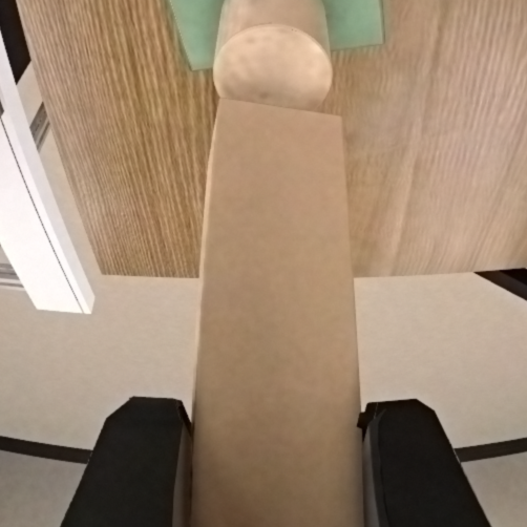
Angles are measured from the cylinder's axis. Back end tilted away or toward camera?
away
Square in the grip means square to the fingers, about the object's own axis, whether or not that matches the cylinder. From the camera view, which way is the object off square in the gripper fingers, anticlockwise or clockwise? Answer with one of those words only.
clockwise
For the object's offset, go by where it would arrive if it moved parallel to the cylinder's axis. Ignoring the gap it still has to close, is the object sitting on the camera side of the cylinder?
No
